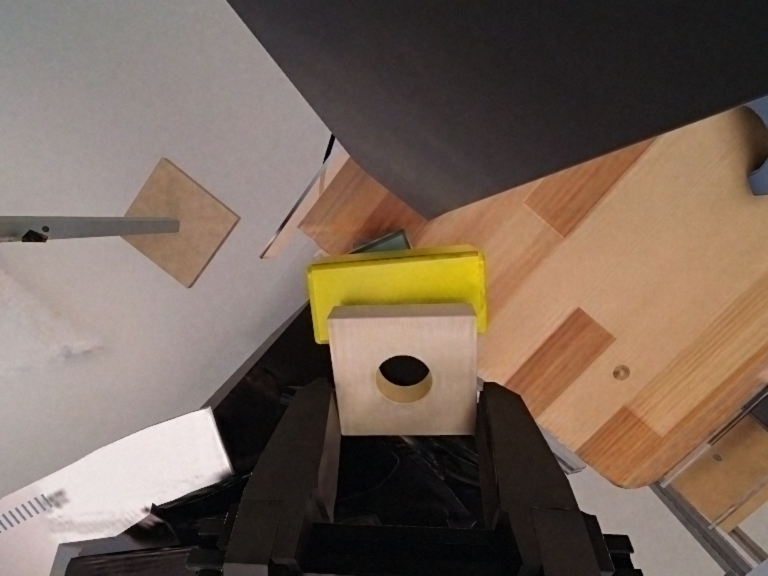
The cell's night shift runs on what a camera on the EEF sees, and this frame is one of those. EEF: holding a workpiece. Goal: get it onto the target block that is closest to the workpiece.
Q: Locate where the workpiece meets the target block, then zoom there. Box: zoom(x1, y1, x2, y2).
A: zoom(220, 160, 600, 540)
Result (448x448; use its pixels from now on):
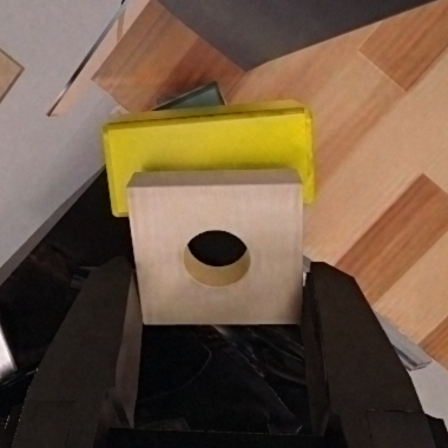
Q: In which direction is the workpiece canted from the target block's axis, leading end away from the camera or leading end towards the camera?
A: towards
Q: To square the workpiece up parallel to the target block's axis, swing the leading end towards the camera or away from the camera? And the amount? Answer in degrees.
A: away, 9°
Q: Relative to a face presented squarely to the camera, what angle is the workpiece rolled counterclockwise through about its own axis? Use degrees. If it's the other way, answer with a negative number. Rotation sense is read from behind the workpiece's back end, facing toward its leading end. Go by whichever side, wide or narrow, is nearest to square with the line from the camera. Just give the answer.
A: 5
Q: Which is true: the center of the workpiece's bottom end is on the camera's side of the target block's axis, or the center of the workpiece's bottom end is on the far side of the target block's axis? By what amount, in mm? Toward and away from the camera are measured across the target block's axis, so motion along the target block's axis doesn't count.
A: far side, 20 mm
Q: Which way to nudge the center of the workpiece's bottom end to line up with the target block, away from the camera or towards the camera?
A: towards
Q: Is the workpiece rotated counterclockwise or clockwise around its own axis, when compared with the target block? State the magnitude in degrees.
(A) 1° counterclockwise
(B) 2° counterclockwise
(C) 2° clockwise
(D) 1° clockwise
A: C
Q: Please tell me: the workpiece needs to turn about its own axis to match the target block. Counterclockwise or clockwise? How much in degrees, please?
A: counterclockwise, 2°
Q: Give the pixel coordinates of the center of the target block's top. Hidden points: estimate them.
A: x=208, y=164
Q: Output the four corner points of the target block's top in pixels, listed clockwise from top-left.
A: x=99, y=124, x=311, y=106, x=316, y=204, x=112, y=218
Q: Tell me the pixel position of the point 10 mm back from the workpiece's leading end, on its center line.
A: x=217, y=258
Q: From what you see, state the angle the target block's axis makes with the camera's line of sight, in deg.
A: 12°
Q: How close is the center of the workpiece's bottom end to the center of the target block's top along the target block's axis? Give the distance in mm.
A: Can't tell exactly from nearly end-on: probably 0 to 8 mm. A look from the side would help.
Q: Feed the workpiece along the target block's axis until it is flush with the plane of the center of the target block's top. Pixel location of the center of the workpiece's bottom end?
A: x=218, y=230
